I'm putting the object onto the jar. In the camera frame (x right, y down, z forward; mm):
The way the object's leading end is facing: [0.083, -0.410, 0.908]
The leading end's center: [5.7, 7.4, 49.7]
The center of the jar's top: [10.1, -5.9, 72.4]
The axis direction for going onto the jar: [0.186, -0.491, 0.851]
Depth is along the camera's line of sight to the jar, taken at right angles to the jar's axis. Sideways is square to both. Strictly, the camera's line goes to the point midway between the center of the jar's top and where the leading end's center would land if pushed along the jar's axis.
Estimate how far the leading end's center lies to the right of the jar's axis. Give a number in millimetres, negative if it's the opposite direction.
+0.5
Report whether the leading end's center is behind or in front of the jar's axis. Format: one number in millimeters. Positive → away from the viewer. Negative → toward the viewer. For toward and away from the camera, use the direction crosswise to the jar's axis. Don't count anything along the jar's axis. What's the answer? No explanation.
+0.1
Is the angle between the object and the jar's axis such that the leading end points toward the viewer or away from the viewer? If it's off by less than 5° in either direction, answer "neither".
away
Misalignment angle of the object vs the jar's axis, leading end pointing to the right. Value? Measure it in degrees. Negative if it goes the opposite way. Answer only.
-5.5
